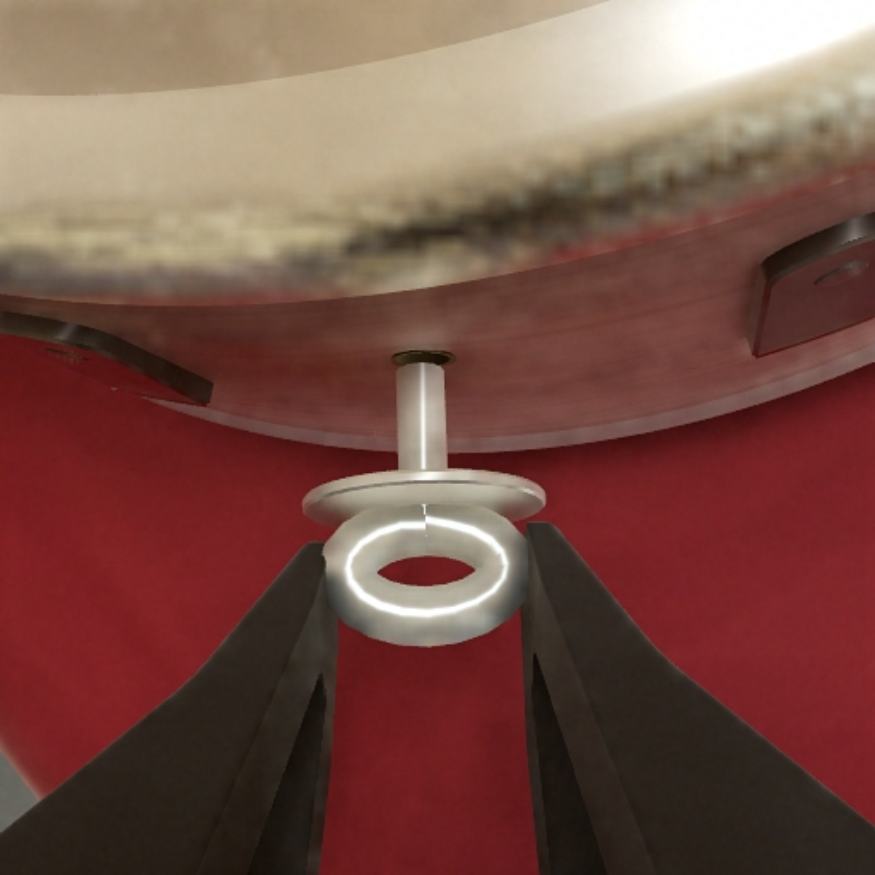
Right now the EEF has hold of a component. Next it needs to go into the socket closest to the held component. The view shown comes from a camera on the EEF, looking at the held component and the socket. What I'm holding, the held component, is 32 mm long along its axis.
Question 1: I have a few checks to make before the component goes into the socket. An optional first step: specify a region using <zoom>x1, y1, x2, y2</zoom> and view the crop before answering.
<zoom>210, 230, 560, 580</zoom>
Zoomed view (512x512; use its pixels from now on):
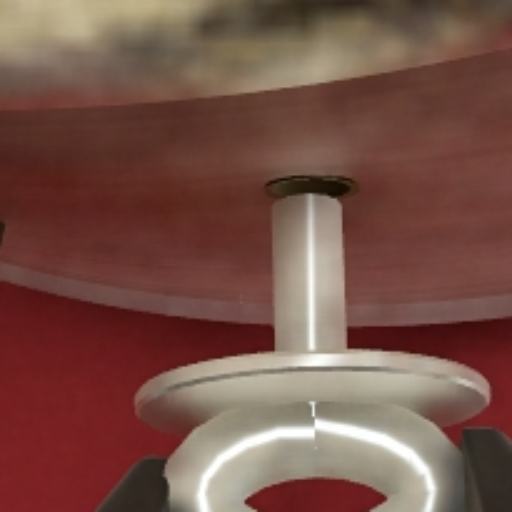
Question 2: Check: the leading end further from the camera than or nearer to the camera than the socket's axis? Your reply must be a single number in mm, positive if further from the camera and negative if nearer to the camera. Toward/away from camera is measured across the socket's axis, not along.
-3.7
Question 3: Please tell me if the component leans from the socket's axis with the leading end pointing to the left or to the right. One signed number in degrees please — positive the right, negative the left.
-1
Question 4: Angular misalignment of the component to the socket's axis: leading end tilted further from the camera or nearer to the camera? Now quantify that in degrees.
further, 6°
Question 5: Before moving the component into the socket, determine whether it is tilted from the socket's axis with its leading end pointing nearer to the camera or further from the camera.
further
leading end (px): (306, 206)
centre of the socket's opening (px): (311, 191)
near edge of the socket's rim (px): (311, 181)
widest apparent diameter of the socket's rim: 76 px
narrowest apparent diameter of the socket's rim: 19 px
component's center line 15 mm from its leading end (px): (312, 390)
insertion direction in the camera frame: [-0.02, -0.98, 0.17]
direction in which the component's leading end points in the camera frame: [-0.04, -0.96, 0.28]
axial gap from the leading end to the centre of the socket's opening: 2.2 mm
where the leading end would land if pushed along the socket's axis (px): (305, 179)
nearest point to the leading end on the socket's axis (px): (312, 216)
